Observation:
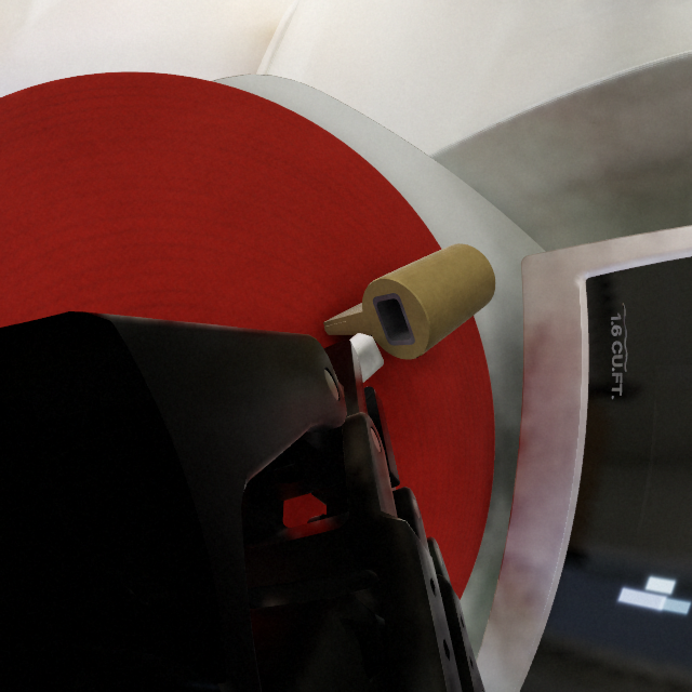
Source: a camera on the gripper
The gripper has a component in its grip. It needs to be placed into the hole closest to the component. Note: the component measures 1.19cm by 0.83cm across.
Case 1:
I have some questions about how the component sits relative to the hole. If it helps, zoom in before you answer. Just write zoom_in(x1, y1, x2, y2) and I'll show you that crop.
zoom_in(300, 270, 440, 410)
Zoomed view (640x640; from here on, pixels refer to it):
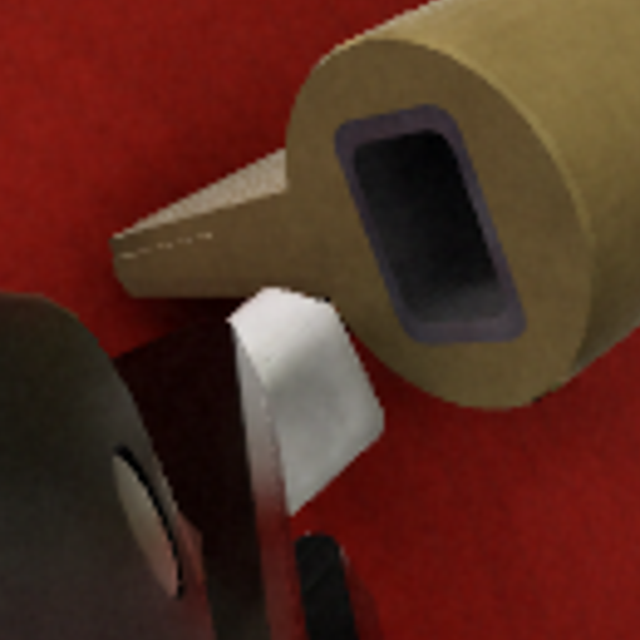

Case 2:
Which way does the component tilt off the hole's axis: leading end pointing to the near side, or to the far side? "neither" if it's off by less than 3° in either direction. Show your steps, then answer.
Leading end at (332, 352)
10 mm back along its center line: (234, 438)
If it were straight, that would be at (233, 415)
The difference has a component of 15.3 px to the far side
At about 7.65 px/mm, that's 15.3 / 7.65 = 2.0 mm
Its rear end leans asin(2.0 / 10) = 12° that way, so its leading end points to the near side
Final answer: near side

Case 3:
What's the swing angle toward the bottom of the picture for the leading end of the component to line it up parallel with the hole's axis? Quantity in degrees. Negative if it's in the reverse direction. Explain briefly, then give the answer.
Leading end at (332, 352)
10 mm back along its center line: (234, 438)
If it were straight, that would be at (233, 415)
The difference has a component of 20.6 px toward the bottom of the picture
At about 14.47 px/mm, that's 20.6 / 14.47 = 1.4 mm
Its rear end leans asin(1.4 / 10) = 8° that way, so its leading end points toward the top of the picture
Final answer: 8

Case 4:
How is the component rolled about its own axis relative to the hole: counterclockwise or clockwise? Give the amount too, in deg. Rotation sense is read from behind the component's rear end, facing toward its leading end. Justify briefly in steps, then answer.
Across its leading end, its midline runs from (301, 286) to (362, 415)
Matched to the hole, that would run from (292, 285) to (371, 418)
So it's rolled about 11° clockwise
Final answer: clockwise, 11°

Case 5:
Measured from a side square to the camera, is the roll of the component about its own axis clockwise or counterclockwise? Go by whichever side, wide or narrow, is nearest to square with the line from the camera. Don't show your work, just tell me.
clockwise

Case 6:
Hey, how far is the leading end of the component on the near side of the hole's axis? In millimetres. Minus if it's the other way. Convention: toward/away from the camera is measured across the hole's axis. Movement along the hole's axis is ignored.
-12.0

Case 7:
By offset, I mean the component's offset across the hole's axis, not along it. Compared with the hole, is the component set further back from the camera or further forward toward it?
Further back

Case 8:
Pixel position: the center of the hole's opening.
(427, 229)

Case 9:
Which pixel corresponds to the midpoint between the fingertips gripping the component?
(150, 517)

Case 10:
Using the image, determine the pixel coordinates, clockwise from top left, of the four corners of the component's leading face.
(266, 276), (338, 297), (399, 428), (327, 402)

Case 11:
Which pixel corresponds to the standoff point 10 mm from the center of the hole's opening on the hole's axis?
(327, 290)

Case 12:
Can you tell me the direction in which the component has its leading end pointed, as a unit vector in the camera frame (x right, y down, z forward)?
[0.72, -0.60, 0.36]

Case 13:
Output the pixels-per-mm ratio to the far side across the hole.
9.8

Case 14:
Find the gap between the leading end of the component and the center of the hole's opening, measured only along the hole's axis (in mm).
3.3 mm

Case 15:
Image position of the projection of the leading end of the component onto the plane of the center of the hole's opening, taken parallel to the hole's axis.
(363, 333)
